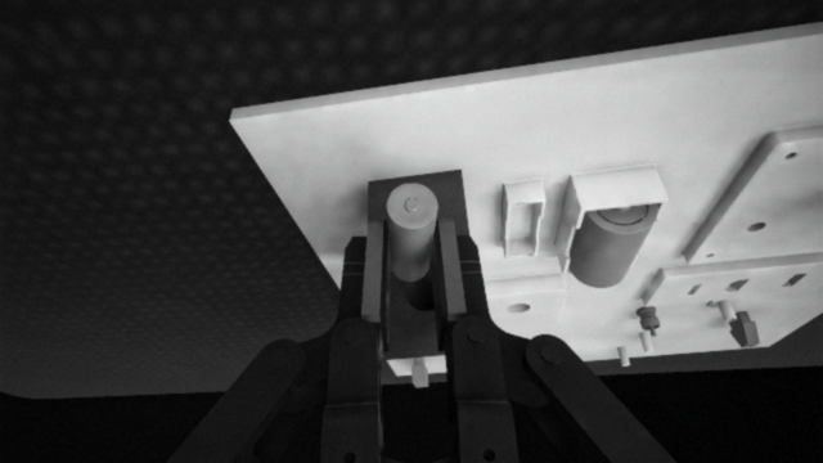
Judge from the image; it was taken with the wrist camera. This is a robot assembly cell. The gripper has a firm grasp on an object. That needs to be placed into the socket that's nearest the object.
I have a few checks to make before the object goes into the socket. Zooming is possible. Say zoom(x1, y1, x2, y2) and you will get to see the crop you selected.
zoom(290, 140, 500, 350)
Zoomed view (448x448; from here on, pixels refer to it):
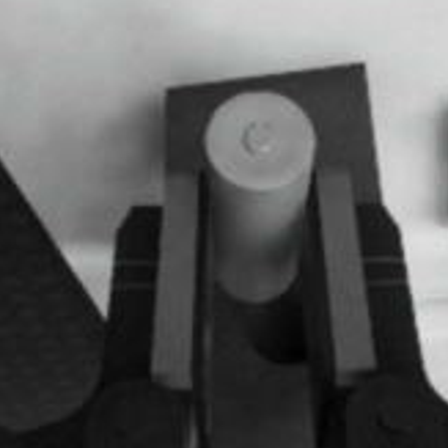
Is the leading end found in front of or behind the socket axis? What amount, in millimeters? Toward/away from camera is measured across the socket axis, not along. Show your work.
Leading end at (255, 264), socket at (290, 319)
Gap along the axis ≈ 10.1 mm
Pushed straight in, it lands at (263, 289)
Its miss has a component of 37.5 px away from the viewer
Scale that way ≈ 4.73 px/mm
Offset = 37.5 / 4.73 = 7.9 mm
Final answer: 7.9 mm behind
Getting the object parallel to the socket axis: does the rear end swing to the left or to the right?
left
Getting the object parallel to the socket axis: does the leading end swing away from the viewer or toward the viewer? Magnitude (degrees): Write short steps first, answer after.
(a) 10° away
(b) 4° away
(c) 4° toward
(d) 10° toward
If it were straight, the object would be seen about 30° from end-on
It's seen about 20° from end-on
Its rear end leans 30 - 20 = 10° toward the viewer, so its leading end points away from the viewer
Final answer: d
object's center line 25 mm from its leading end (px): (257, 210)
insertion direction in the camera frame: [0.16, 0.53, 0.83]
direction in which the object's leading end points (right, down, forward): [-0.02, 0.41, 0.91]
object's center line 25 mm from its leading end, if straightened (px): (230, 190)
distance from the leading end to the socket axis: 8.5 mm
